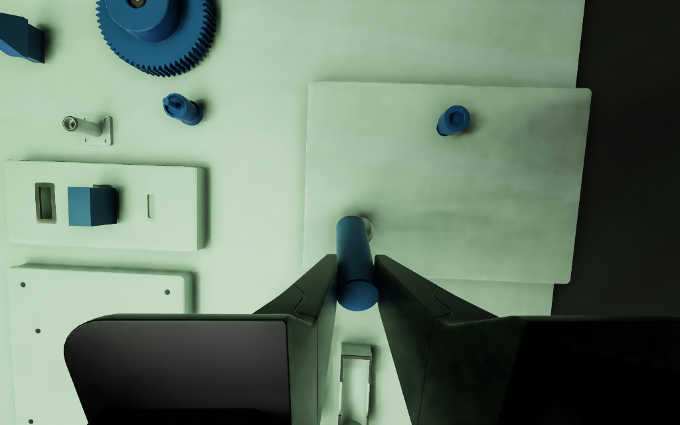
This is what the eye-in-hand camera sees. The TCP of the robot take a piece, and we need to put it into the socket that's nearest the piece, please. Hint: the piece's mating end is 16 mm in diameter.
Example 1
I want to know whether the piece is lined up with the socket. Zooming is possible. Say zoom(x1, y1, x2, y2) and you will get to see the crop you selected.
zoom(280, 170, 420, 310)
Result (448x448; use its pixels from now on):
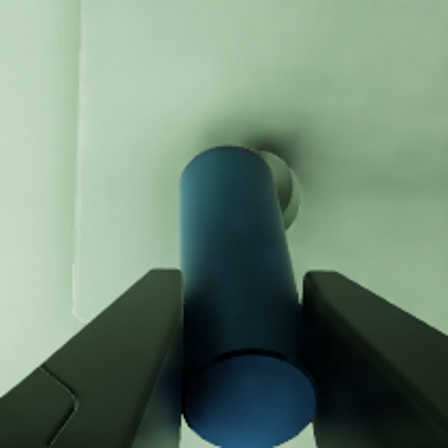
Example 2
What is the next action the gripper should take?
Tilt the piece's back end 2° left and 22° toward the top of the picture, pivoting on its leading end. Shift the piece 4.4 mm right and 2.6 mm toward the bottom of the picture. Then slide it straight in.
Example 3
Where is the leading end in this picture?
(226, 186)
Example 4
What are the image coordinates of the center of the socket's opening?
(251, 197)
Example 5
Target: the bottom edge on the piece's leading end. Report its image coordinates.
(225, 226)
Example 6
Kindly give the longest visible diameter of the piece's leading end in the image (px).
95 px
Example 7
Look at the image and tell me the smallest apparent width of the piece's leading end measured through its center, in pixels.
81 px
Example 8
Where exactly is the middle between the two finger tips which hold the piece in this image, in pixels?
(231, 309)
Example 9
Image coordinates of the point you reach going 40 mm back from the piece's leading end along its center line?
(243, 348)
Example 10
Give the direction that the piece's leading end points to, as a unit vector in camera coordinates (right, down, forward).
[-0.02, -0.45, 0.89]
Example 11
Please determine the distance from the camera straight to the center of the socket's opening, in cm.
14.4 cm
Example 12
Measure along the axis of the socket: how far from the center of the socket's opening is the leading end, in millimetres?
Unclear from nearly end-on: probably 0 to 14 mm. A look from the side would help.
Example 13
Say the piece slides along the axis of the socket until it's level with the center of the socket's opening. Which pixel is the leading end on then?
(226, 182)
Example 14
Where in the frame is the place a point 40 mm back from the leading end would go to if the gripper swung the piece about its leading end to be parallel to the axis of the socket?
(231, 232)
